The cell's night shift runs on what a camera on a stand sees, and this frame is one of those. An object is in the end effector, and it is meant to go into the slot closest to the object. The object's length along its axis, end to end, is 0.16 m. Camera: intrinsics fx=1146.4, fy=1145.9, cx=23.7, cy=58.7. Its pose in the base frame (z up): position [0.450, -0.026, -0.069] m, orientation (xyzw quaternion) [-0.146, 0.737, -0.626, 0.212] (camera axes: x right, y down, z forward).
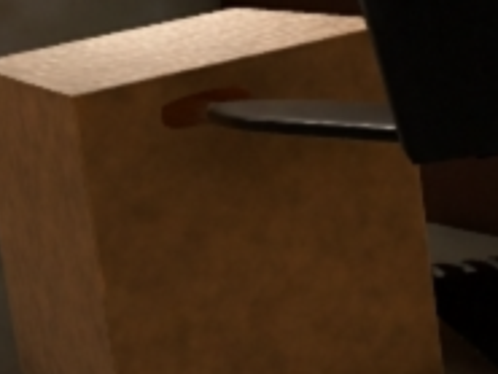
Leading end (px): (220, 112)
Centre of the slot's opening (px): (207, 107)
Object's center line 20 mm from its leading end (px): (296, 116)
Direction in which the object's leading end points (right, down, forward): [-0.32, 0.02, 0.95]
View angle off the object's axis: 29°
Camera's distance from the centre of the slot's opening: 17.4 cm
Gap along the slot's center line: 5.0 mm
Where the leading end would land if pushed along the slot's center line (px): (204, 107)
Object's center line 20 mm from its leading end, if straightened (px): (295, 131)

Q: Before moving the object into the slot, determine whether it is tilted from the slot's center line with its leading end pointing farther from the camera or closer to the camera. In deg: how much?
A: 1° farther

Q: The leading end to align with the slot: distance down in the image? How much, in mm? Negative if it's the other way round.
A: -0.1

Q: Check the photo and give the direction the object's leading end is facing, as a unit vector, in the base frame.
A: [0.75, -0.66, -0.10]

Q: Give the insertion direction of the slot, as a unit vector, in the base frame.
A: [0.74, -0.67, 0.00]

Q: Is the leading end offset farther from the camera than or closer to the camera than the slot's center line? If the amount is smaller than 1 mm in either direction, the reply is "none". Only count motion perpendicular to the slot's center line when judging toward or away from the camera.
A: none
